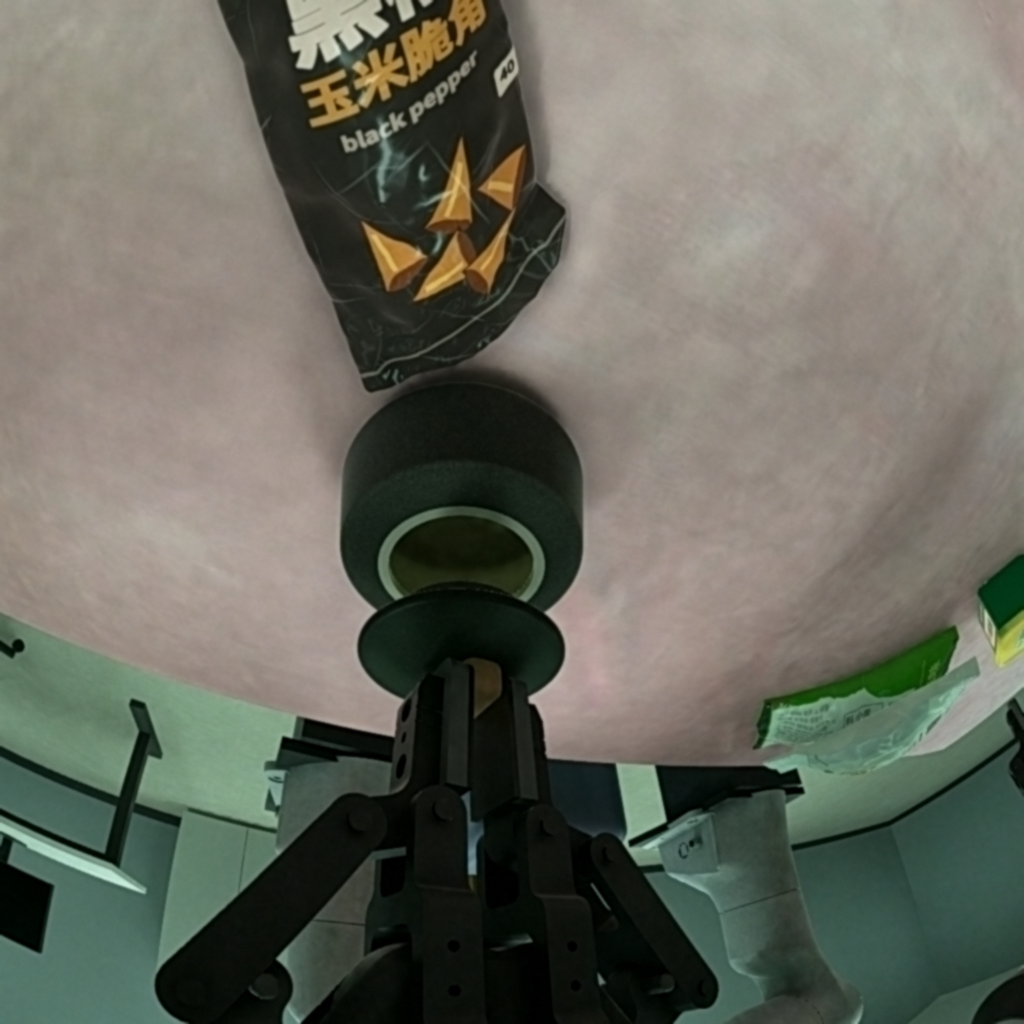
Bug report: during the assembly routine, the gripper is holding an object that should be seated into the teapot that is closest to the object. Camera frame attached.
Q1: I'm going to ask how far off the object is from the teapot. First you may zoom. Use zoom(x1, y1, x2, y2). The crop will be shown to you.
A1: zoom(290, 460, 570, 740)
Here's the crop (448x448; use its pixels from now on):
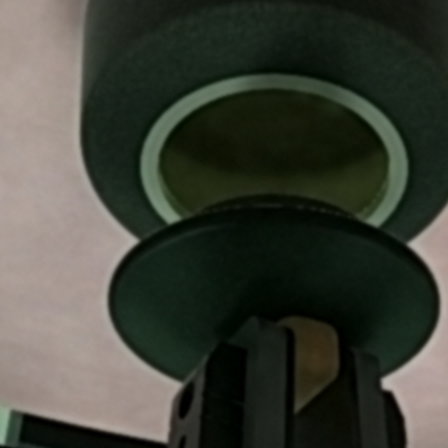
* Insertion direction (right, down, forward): [-0.06, -0.64, 0.76]
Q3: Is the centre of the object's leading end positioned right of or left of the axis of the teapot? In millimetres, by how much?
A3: 0 mm
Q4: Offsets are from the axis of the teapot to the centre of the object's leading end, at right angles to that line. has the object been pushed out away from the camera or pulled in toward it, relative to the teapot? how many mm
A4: pulled in toward the camera, 5 mm
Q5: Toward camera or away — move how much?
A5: 5 mm away from the camera.
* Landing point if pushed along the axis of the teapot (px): [275, 162]
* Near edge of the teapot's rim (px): [275, 88]
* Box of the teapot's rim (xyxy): [157, 88, 390, 251]
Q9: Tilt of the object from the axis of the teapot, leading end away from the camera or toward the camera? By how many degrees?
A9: Toward, 1°
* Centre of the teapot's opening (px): [274, 178]
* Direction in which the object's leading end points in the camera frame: [-0.05, -0.65, 0.76]
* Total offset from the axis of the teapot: 5 mm
